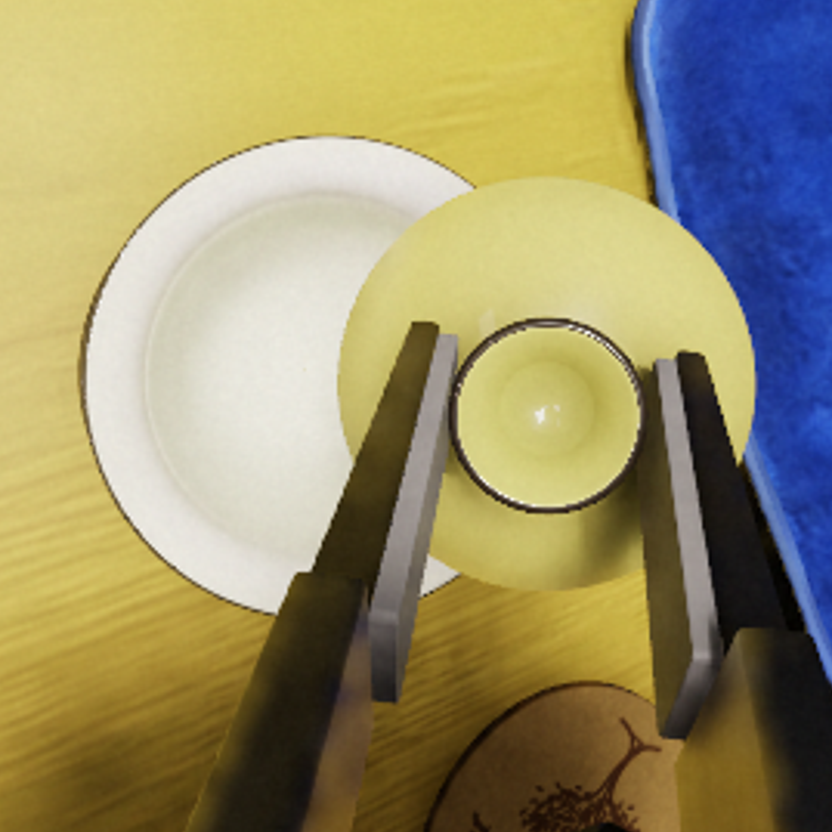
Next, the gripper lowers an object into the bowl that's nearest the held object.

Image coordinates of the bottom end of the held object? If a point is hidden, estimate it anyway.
(543, 386)
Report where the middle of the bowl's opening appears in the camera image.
(356, 375)
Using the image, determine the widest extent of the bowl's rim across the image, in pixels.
464 px
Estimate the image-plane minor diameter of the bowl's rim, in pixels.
449 px
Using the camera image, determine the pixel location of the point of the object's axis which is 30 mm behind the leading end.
(547, 415)
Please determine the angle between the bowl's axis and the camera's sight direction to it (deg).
14.6 deg
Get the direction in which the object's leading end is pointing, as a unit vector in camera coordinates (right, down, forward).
[0.05, -0.07, 1.00]
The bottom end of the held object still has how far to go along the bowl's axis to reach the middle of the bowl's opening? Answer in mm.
Unclear when looking along the axis: probably 16 to 31 mm. A look from the side would settle it.
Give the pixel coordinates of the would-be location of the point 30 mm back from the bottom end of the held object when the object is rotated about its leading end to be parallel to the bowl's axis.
(641, 393)
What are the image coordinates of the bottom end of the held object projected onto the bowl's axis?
(385, 377)
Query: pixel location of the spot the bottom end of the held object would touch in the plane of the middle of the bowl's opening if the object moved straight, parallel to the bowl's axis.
(499, 383)
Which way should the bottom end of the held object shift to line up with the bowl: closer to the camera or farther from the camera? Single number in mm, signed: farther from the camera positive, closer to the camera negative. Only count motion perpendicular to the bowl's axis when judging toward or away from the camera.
-29.9
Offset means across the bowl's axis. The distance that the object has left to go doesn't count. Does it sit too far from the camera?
Yes.
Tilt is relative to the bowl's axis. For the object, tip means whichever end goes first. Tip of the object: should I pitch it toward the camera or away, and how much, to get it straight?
Toward, 27.0°
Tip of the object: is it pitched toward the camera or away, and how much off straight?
Away, 27.0°
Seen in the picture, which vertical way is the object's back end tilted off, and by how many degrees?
Down, 7.8°
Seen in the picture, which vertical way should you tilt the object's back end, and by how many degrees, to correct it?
Up, 7.8°
